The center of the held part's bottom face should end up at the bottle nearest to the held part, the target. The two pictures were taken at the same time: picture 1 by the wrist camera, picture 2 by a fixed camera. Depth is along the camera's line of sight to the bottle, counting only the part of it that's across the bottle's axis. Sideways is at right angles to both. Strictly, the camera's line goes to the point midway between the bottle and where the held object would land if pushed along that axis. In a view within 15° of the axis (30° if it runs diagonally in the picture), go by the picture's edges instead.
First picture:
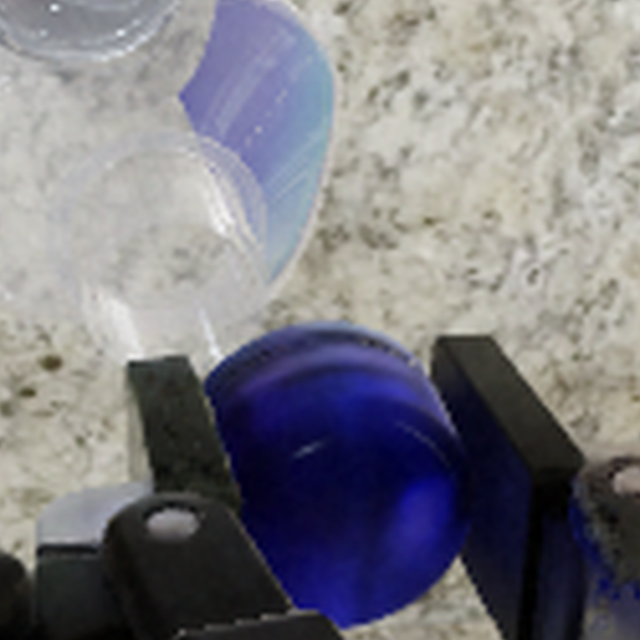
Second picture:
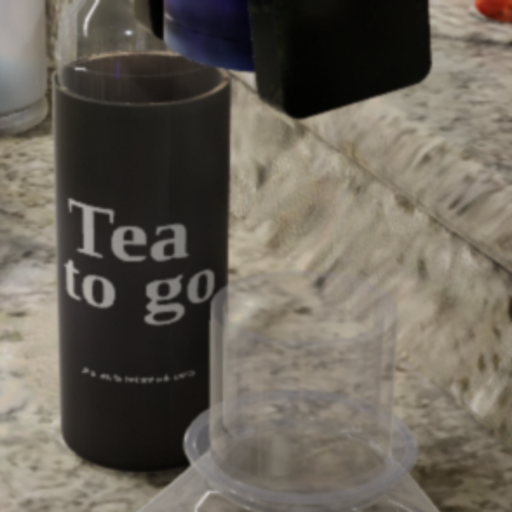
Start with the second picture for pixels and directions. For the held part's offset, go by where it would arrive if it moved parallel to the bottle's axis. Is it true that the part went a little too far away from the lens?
Yes
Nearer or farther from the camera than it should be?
farther
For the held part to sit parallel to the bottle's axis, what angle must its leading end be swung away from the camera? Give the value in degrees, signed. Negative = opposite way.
-1
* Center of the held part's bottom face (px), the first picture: [310, 436]
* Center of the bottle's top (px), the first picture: [176, 297]
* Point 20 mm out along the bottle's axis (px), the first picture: [199, 372]
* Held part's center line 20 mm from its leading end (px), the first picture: [348, 537]
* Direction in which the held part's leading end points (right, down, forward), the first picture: [-0.05, -0.46, 0.89]
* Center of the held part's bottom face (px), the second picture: [279, 38]
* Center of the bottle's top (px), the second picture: [304, 307]
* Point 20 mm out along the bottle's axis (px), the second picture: [309, 167]
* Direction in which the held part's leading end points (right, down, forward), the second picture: [0.01, 0.89, 0.45]
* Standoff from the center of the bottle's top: 34 mm
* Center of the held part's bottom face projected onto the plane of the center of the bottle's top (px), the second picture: [272, 276]
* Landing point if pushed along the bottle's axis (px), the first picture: [256, 299]
